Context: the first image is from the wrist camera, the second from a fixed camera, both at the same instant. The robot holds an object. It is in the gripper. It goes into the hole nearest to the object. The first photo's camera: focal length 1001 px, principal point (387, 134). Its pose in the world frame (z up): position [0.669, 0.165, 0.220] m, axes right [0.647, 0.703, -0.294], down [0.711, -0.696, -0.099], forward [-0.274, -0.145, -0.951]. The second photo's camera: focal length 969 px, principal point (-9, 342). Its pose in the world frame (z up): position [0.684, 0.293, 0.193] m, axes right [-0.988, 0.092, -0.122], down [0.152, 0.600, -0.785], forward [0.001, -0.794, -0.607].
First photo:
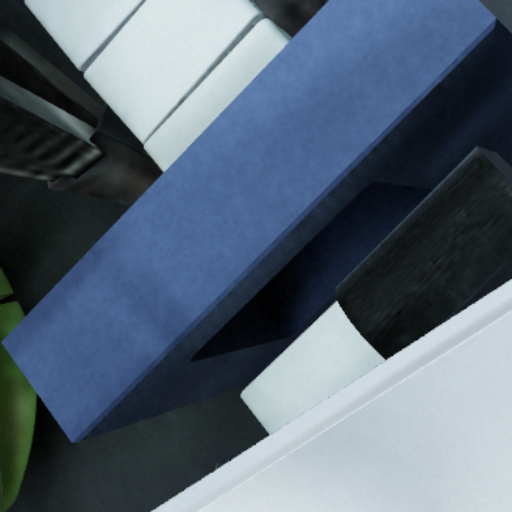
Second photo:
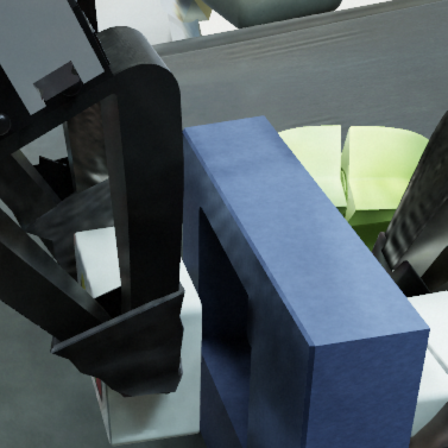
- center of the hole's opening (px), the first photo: (325, 269)
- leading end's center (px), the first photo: (357, 310)
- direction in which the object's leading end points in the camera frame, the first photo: [-0.64, -0.71, 0.29]
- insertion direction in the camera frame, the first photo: [-0.65, -0.71, 0.27]
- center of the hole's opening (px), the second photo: (222, 327)
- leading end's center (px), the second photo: (181, 324)
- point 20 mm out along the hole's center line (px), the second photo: (138, 340)
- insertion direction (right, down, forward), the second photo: [0.99, -0.15, 0.00]
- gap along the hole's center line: 10 mm
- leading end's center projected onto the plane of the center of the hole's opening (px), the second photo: (223, 318)
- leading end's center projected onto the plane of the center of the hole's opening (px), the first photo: (321, 267)

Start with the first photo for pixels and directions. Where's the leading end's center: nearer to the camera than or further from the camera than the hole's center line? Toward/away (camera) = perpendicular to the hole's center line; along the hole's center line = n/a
nearer

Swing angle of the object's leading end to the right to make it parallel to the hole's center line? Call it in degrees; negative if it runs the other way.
-1

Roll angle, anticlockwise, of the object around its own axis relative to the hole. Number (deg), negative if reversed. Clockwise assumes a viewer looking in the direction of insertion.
1

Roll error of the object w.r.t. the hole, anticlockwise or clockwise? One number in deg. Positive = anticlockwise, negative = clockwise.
1

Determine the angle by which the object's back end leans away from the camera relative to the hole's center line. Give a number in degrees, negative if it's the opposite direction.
-1
